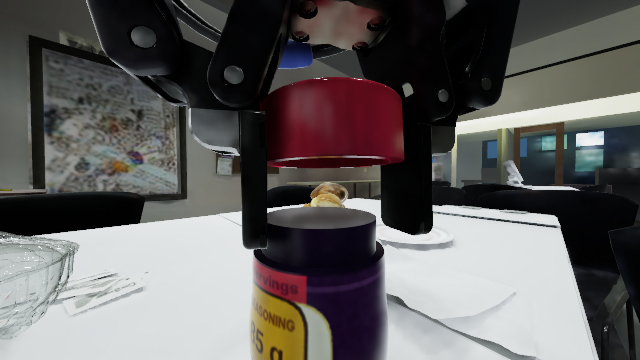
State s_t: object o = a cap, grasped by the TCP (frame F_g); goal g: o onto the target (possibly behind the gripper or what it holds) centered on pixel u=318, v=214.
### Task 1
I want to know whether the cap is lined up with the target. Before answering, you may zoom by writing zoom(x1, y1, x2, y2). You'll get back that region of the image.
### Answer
zoom(180, 40, 410, 270)
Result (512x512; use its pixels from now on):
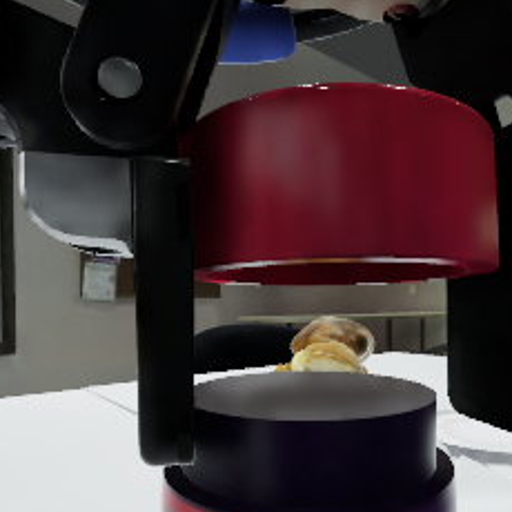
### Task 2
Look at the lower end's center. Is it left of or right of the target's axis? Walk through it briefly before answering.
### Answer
Lower end at (336, 276), target at (309, 388)
Gap along the axis ≈ 19.1 mm
Pushed straight on, it lands at (336, 390)
Its miss has a component of 26.9 px right
Scale that way ≈ 5.91 px/mm
Offset = 26.9 / 5.91 = 4.6 mm
=> Right
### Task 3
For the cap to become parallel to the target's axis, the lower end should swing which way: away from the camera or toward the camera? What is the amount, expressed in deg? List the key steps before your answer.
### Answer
If it were straight, the cap would be seen about 93° from end-on
It's seen about 95° from end-on
Its back end leans 95 - 93 = 2° away from the camera, so its lower end points toward the camera
=> Away, 2°
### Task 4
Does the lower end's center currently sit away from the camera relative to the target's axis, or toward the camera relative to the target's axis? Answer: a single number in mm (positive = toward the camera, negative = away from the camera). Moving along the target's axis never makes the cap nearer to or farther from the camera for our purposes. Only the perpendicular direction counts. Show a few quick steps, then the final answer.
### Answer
Lower end at (336, 276), target at (309, 388)
Gap along the axis ≈ 19.1 mm
Pushed straight on, it lands at (336, 390)
Its miss has a component of 1.2 px toward the camera
Scale that way ≈ 1.11 px/mm
Offset = 1.2 / 1.11 = 1.1 mm
=> 1.1
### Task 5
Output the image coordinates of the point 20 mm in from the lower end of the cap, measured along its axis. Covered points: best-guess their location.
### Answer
(334, 156)
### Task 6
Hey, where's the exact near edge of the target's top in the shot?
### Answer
(304, 420)
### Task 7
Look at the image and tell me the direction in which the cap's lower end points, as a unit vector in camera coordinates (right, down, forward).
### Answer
[0.02, 1.00, -0.01]
